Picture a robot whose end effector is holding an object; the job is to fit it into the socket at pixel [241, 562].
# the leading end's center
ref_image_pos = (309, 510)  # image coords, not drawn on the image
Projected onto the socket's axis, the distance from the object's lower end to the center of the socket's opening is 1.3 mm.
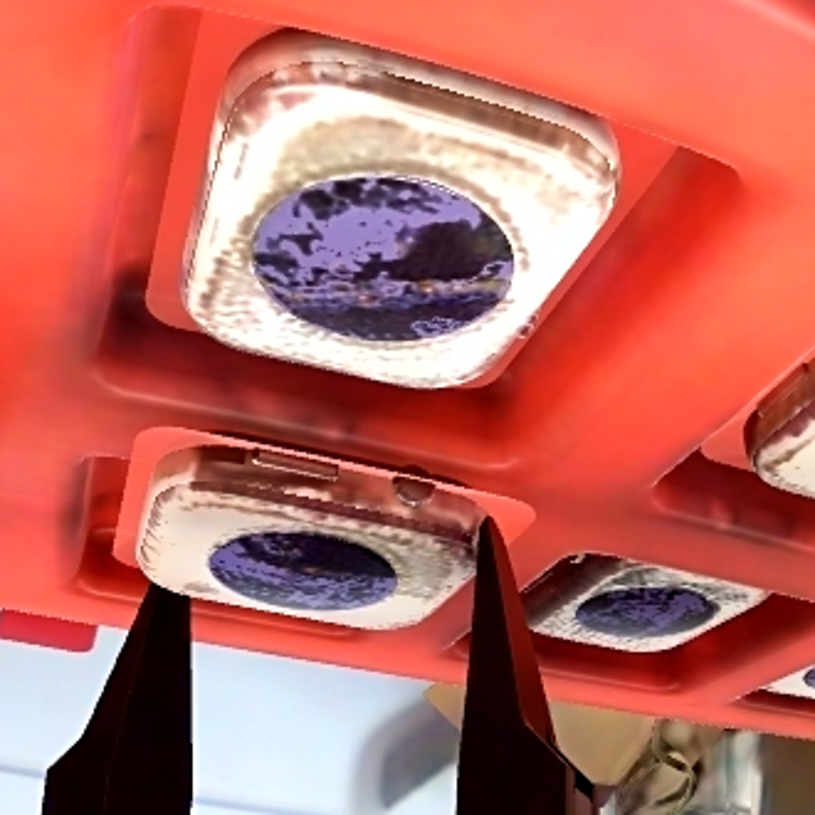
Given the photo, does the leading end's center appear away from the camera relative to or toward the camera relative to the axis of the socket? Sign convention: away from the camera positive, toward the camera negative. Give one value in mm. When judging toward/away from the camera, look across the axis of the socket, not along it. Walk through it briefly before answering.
Leading end at (309, 510), socket at (241, 562)
Gap along the axis ≈ 1.3 mm
Pushed straight in, it lands at (310, 502)
Its miss has a component of 66.8 px toward the camera
Scale that way ≈ 2.64 px/mm
Offset = 66.8 / 2.64 = 25.3 mm
Final answer: -25.3

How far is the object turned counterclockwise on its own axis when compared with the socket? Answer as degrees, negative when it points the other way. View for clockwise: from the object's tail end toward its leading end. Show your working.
Across its leading end, its midline runs from (151, 479) to (457, 541)
Matched to the socket, that would run from (151, 480) to (458, 540)
So it's rolled about 1° clockwise
Final answer: -1

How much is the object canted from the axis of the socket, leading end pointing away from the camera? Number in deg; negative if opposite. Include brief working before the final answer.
If it were straight, the object would be seen about 65° from end-on
It's seen about 63° from end-on
Its tail end leans 65 - 63 = 2° toward the camera, so its leading end points away from the camera
Final answer: 2

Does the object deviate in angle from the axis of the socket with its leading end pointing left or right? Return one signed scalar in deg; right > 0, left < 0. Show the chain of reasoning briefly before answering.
Leading end at (309, 510)
10 mm back along its center line: (303, 576)
If it were straight, that would be at (303, 576)
The difference has a component of 0.6 px left
At about 7.31 px/mm, that's 0.6 / 7.31 = 0.1 mm
Its tail end leans asin(0.1 / 10) = 1° that way, so its leading end points right
Final answer: 1

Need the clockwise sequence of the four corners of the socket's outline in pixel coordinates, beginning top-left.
(72, 452), (472, 526), (357, 639), (65, 590)
